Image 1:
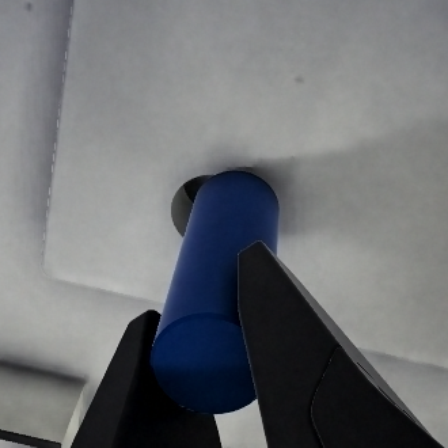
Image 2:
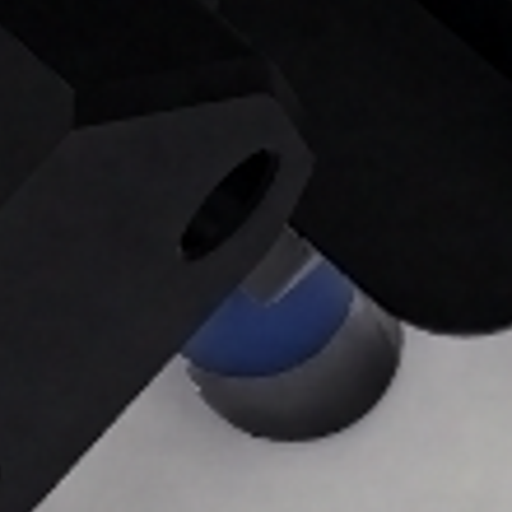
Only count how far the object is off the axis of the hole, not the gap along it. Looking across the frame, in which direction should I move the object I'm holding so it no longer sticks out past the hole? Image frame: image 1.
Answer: To the left.
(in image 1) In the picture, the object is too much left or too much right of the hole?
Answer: Too much right
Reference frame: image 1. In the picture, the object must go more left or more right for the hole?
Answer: More left
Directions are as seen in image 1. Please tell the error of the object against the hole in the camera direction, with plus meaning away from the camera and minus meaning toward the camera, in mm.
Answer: -3.2 mm
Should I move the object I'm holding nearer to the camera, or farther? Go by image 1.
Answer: I should move it farther.
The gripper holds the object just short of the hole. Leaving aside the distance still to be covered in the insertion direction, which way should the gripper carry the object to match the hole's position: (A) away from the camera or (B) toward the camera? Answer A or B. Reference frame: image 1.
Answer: A
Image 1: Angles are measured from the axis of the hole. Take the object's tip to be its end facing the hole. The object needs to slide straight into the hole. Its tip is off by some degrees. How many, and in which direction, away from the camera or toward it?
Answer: 5 degrees, away from the camera.
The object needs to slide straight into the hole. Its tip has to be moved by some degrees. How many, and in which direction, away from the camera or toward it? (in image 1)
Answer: 5 degrees, toward the camera.
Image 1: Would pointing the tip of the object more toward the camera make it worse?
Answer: No
